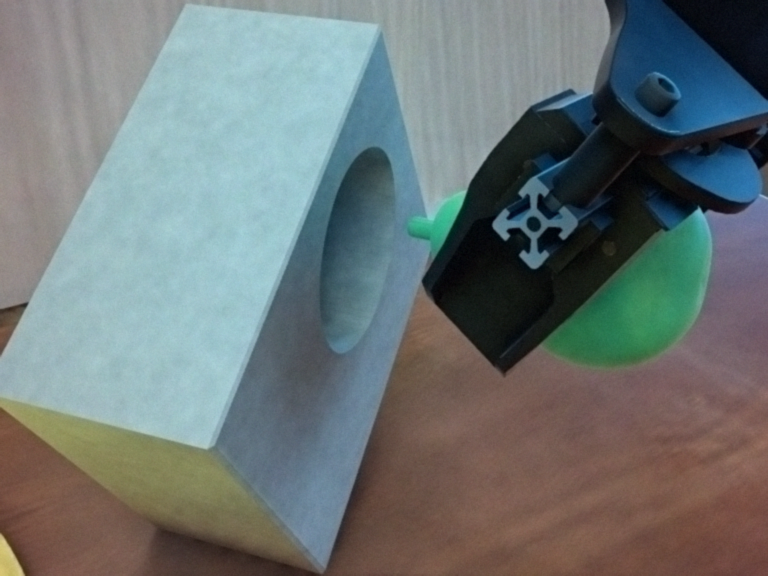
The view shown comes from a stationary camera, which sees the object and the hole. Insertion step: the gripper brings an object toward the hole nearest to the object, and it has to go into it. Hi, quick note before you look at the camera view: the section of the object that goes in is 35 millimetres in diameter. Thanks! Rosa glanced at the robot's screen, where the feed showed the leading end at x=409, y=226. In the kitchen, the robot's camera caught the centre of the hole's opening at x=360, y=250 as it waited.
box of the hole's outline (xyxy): [319, 147, 395, 353]
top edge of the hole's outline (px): x=378, y=145
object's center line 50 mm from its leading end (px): x=647, y=272
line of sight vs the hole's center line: 71°
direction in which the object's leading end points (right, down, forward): [-0.89, -0.20, 0.41]
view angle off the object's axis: 67°
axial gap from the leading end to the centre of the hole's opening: 3.6 mm
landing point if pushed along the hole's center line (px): x=393, y=223
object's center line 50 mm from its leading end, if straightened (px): x=652, y=266
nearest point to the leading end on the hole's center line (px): x=377, y=253

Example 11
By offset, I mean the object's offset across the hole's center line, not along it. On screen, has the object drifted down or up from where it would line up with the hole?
Up

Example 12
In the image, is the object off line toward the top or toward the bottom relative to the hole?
Toward the top

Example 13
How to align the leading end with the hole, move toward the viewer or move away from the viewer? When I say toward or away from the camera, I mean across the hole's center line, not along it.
toward

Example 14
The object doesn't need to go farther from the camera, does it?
No, it doesn't.

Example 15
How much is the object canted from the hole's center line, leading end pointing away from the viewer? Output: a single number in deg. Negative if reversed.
7
